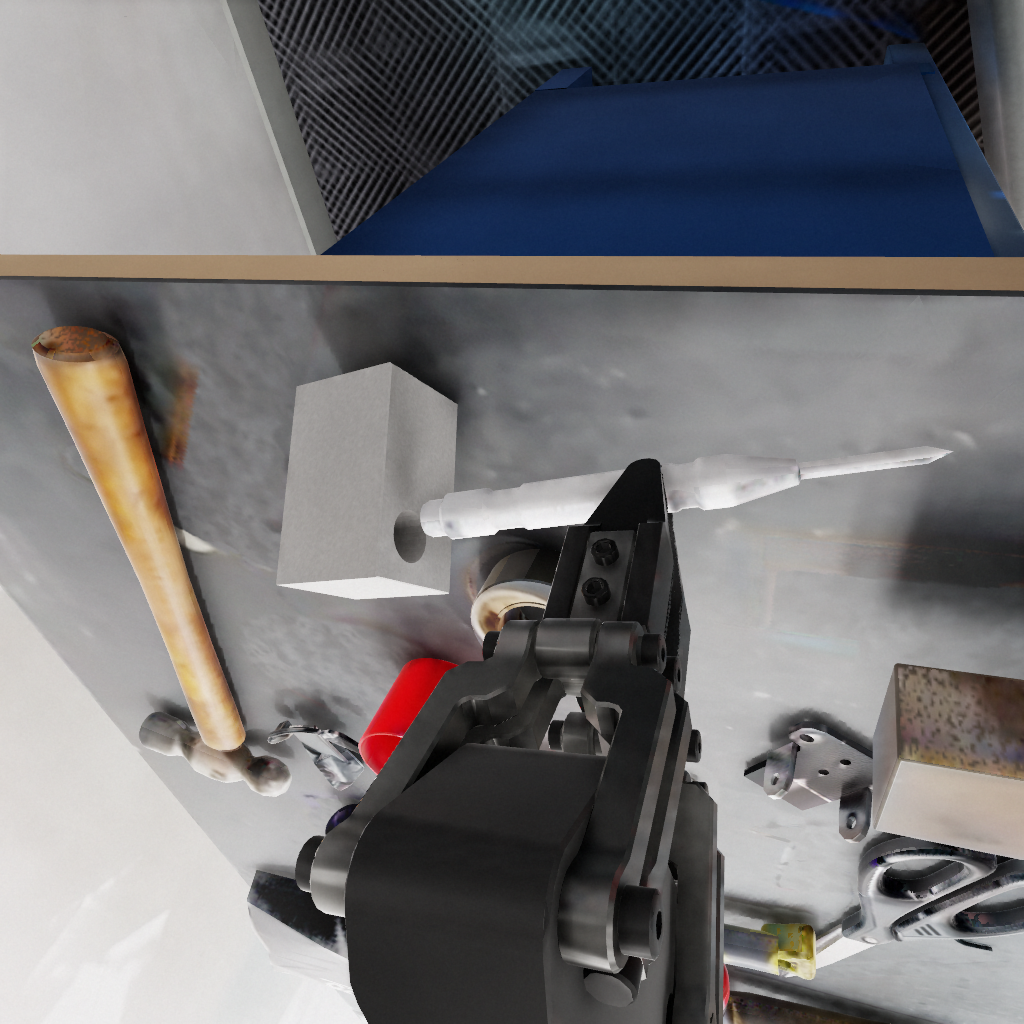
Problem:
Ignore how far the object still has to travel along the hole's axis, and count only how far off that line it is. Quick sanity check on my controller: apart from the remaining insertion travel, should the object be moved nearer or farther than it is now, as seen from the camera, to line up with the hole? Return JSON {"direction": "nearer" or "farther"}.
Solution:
{"direction": "farther"}

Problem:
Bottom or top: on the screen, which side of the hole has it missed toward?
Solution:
top

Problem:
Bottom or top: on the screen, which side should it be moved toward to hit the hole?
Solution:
bottom

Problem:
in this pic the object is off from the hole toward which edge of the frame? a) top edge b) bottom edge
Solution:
a

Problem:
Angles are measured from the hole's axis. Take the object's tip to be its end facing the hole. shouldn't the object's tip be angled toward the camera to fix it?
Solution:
no

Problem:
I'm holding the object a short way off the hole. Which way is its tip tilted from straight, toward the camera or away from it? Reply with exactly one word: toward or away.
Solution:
toward
